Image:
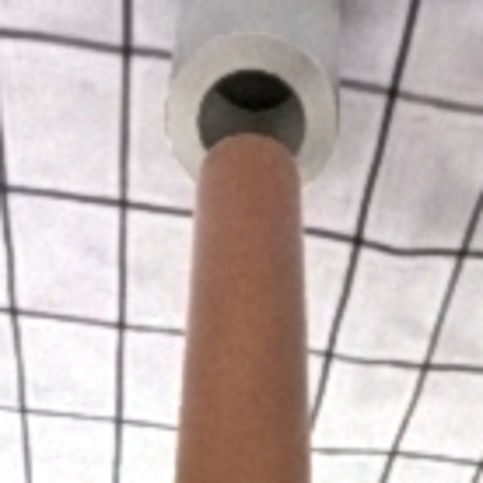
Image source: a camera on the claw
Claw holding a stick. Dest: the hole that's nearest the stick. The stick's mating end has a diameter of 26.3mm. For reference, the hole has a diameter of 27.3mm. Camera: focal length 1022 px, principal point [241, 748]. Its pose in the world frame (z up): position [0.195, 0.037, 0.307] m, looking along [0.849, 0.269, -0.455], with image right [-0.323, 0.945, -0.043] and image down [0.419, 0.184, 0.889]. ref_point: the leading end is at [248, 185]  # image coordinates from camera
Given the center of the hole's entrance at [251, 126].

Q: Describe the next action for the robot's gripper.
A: Tilt the stick's tail end 7° to the far side, pivoting on its leading end. Shift the stick 3.9 mm to the near side. Then guide it straight in.
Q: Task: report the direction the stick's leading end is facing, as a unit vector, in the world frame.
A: [0.12, 0.02, -0.99]
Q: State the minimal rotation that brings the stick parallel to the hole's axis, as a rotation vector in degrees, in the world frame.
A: [-1, 7, 0]
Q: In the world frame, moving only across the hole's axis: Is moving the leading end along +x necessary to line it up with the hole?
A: No
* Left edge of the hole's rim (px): [196, 121]
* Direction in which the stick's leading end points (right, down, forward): [0.02, -0.83, 0.56]
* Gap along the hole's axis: 17.1 mm
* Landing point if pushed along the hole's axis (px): [251, 141]
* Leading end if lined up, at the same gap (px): [248, 169]
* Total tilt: 7°
